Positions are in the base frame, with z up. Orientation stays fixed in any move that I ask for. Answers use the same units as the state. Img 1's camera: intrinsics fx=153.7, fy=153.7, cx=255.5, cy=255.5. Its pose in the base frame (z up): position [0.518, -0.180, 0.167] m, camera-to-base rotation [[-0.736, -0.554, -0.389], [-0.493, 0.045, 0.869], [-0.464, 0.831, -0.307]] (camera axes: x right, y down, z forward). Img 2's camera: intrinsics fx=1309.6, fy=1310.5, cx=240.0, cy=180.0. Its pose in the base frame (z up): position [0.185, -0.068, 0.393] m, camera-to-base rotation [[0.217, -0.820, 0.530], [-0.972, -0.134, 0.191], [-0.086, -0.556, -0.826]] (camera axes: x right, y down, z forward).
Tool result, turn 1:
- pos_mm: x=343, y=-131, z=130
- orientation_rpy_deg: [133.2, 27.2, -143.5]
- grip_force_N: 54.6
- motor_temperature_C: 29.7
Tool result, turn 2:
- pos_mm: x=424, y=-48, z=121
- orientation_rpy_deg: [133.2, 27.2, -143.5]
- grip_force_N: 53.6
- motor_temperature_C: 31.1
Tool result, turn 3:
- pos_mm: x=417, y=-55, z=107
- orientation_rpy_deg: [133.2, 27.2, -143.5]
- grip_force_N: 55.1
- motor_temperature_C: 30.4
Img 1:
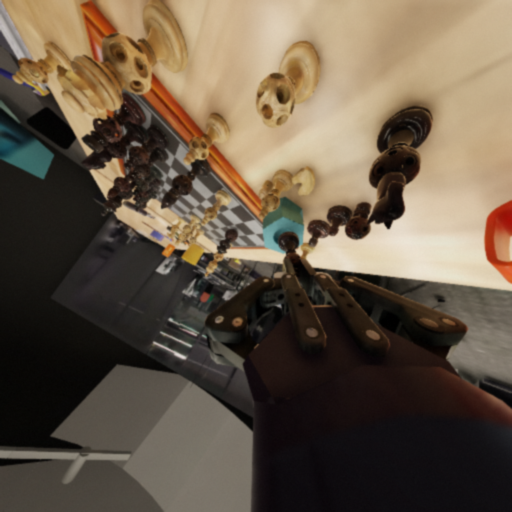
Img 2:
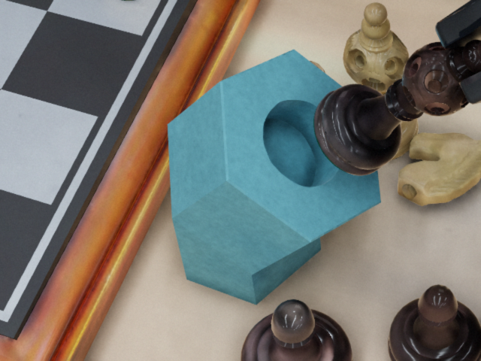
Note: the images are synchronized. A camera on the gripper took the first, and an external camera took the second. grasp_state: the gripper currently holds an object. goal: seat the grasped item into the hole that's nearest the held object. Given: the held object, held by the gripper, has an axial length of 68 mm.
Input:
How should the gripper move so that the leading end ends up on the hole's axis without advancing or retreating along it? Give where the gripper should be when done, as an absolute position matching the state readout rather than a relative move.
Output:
x=416, y=-49, z=111
